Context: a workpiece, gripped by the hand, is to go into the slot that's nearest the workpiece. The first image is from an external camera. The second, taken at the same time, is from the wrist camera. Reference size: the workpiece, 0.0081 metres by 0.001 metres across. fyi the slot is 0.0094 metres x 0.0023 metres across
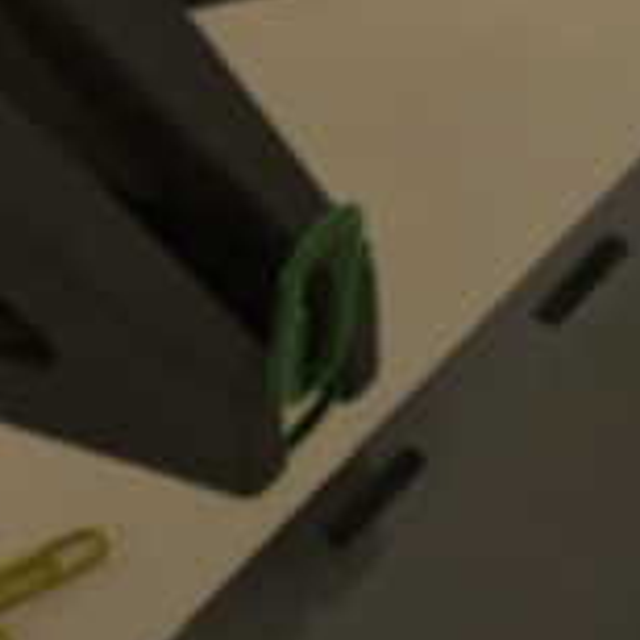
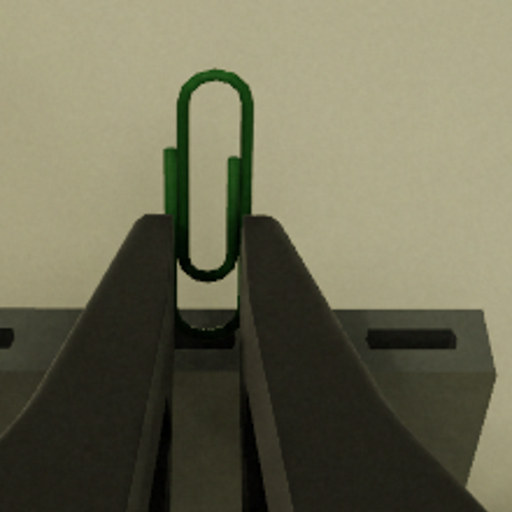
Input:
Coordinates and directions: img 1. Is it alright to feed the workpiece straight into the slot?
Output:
Not yet. Swing the workpiece's rear end 10° left and 14° farther from the camera, pivoting on its leading end. Shift the workpiece 3.7 mm right and 2.1 mm closer to the camera. Then push it straight in.
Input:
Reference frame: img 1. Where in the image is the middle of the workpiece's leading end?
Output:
(300, 435)
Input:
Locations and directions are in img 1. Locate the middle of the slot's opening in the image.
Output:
(373, 497)
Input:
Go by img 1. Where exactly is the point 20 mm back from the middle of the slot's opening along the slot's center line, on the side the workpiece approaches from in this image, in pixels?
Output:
(327, 306)
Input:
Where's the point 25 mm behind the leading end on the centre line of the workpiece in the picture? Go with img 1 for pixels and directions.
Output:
(328, 251)
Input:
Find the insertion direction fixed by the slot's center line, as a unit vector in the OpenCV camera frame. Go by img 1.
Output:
[0.17, 0.73, 0.66]
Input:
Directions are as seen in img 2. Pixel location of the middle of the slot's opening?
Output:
(190, 338)
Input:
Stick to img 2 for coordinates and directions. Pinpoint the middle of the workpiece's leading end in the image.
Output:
(207, 341)
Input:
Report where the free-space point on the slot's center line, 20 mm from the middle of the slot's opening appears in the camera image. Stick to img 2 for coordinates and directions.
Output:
(189, 213)
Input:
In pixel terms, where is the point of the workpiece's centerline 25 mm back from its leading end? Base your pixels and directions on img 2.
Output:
(208, 111)
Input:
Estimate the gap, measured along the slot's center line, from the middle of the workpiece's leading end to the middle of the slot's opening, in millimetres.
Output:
5.7 mm
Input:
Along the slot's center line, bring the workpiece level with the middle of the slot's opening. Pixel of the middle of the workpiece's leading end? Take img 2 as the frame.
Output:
(207, 373)
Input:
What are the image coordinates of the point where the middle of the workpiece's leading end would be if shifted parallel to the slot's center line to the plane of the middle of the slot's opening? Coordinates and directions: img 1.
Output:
(314, 486)
